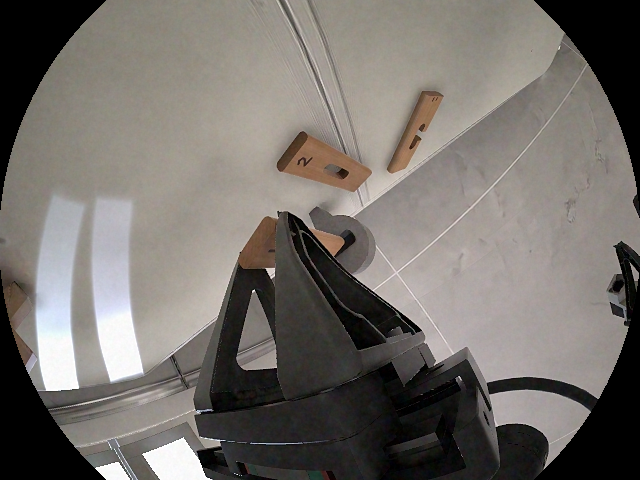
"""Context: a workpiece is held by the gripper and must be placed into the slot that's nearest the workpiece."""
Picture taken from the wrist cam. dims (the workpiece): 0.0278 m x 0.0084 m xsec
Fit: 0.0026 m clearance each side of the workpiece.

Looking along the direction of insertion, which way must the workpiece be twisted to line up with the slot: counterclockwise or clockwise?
clockwise
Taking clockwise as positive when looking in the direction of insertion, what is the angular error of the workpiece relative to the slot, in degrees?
-11°
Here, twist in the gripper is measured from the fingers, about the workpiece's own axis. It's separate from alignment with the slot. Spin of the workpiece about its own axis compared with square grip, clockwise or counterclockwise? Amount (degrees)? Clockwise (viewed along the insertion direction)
13° counterclockwise
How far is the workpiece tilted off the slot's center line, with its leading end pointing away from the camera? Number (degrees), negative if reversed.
1
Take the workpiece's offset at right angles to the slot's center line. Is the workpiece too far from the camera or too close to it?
Too far from the camera, by 1.6 mm.
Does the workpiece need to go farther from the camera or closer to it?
Closer to the camera, by 1.6 mm.
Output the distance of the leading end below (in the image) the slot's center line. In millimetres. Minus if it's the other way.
5.4
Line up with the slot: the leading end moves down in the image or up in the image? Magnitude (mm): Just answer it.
5.4 mm up
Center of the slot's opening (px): (338, 245)
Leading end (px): (331, 251)
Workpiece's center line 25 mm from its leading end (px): (318, 249)
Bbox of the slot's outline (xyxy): [321, 229, 355, 261]
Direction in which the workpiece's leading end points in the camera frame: [0.42, 0.08, 0.90]
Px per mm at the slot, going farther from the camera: 1.1
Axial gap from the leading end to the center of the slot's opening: 8.7 mm
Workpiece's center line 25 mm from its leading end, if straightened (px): (318, 249)
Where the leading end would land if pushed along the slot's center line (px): (335, 251)
